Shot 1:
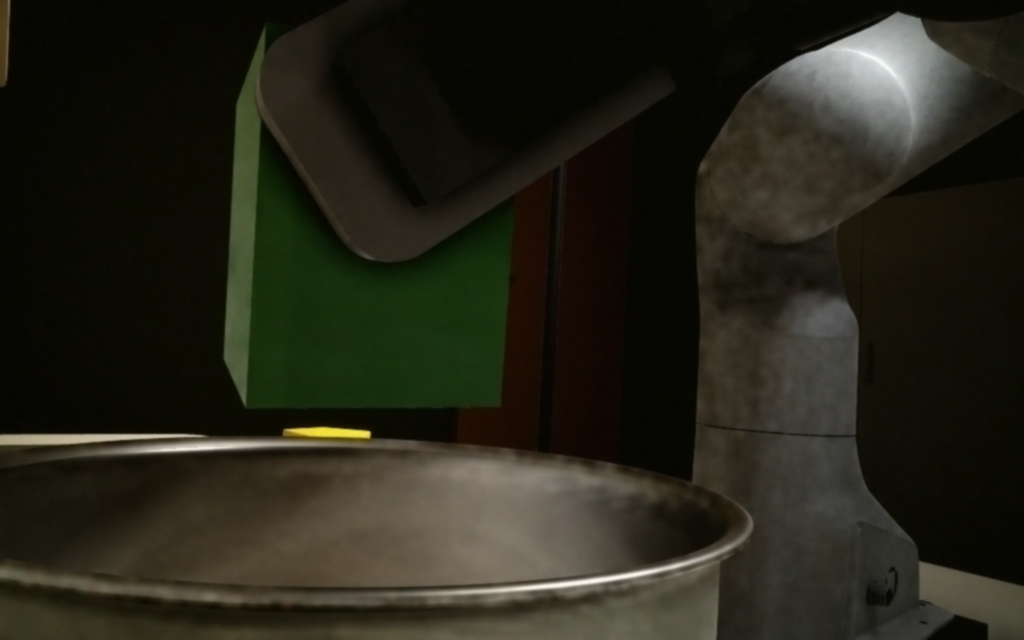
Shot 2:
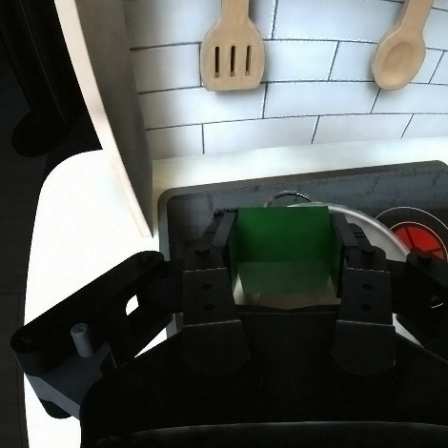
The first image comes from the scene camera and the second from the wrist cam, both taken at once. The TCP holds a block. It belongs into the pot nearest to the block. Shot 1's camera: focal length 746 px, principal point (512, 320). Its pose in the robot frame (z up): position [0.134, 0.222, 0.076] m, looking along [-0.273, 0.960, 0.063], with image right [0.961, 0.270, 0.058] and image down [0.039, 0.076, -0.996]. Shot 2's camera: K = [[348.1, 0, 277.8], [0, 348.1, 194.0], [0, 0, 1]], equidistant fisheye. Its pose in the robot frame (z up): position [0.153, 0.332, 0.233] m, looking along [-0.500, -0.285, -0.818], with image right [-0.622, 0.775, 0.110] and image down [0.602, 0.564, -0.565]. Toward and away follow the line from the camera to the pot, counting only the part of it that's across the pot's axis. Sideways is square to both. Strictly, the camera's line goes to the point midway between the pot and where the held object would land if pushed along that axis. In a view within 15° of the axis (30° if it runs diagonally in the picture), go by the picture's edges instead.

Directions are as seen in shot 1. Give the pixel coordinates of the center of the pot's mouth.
(358, 477)
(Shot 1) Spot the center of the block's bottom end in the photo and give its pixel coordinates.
(343, 379)
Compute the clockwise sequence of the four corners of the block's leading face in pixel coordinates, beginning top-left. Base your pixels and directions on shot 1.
(223, 358), (402, 362), (500, 407), (245, 408)
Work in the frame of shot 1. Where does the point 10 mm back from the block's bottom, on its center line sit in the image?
(348, 299)
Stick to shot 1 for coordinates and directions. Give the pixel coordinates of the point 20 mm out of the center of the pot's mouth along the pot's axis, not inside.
(367, 353)
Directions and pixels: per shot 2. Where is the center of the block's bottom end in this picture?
(283, 268)
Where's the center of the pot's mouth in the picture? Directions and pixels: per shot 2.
(329, 296)
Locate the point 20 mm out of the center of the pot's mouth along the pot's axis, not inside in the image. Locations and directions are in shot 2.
(339, 283)
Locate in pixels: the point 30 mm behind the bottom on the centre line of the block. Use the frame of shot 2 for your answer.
(284, 239)
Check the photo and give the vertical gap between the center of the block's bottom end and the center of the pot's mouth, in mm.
16.4 mm
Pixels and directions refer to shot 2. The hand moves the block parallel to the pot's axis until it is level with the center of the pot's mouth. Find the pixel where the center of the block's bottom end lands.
(279, 280)
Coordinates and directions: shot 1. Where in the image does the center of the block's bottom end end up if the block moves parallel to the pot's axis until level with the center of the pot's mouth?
(334, 512)
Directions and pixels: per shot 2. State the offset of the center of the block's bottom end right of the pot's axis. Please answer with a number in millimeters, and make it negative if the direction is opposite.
-28.3
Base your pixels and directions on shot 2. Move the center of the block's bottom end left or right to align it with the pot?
right
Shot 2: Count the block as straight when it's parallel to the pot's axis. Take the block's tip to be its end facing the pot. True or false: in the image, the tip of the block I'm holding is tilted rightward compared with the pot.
True
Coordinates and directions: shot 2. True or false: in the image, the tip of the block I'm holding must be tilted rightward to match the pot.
False
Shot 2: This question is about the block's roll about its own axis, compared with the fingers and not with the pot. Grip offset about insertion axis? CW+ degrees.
-2°
